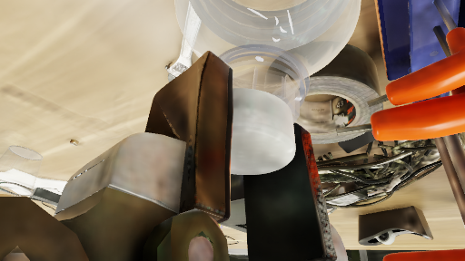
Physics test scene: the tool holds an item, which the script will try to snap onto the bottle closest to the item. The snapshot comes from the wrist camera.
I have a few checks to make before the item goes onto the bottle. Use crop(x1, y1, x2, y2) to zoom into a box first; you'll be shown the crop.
crop(150, 10, 330, 190)
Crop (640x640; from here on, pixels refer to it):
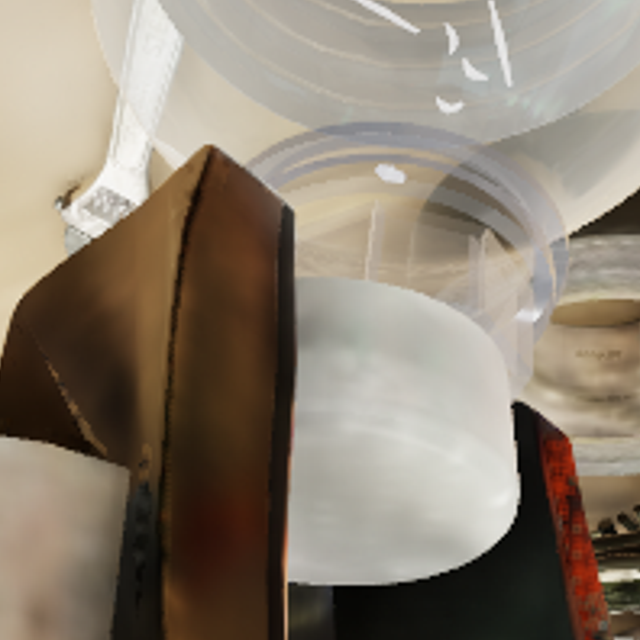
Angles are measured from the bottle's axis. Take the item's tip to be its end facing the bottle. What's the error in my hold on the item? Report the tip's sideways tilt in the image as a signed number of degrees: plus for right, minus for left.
-3°
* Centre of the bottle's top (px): (385, 376)
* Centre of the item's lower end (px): (329, 387)
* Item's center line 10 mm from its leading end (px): (320, 503)
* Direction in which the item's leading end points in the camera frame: [0.08, -0.85, 0.52]
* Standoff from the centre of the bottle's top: 1.8 mm
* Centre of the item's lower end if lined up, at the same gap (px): (383, 394)
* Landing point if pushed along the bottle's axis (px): (332, 369)
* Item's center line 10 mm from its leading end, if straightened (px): (314, 502)
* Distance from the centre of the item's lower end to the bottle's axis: 4.2 mm
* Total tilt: 3°
